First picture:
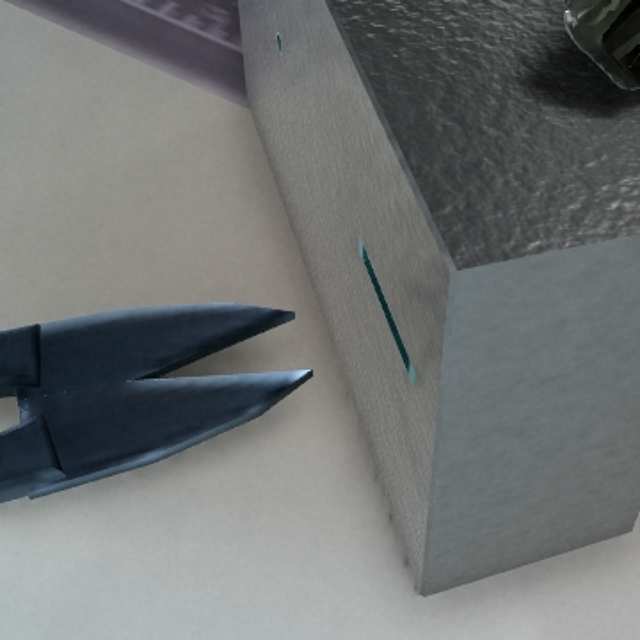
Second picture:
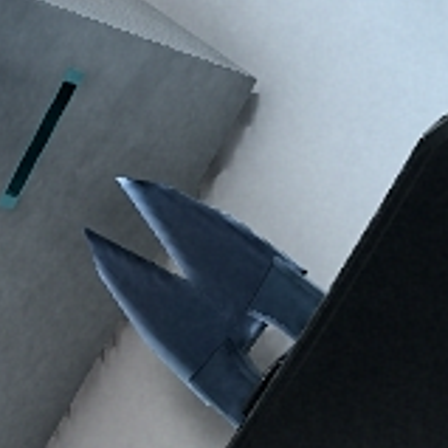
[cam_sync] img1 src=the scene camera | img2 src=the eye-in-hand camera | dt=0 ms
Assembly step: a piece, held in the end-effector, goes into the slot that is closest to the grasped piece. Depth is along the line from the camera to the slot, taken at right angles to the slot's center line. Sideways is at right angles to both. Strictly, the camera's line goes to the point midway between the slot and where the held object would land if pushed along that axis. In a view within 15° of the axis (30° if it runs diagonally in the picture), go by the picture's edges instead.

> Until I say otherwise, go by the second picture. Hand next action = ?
Roll the piece 7 deg counterclockwise, as seen from its back end. Move the piece 0.0005 m up in the image and 0.0097 m toward the camera. Then slide it straight in.

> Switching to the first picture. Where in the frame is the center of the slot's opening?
[385, 307]

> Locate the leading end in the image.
[303, 343]

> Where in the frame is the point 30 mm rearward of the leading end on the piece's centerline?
[72, 399]

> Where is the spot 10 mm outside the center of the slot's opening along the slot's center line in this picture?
[310, 323]

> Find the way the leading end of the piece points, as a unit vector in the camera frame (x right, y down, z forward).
[0.91, -0.23, 0.34]

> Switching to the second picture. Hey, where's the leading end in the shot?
[102, 202]

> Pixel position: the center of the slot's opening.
[40, 140]

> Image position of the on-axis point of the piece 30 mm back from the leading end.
[226, 312]

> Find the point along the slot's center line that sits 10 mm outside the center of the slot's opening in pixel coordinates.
[75, 172]

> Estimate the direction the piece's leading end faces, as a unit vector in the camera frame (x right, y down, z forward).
[-0.67, -0.45, 0.59]

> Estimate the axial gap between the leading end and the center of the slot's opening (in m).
0.0102 m

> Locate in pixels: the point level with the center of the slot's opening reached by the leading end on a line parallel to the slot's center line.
[66, 169]

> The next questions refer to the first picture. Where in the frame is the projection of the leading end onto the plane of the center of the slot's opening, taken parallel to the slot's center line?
[375, 328]

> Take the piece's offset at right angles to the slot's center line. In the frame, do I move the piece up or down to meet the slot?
up
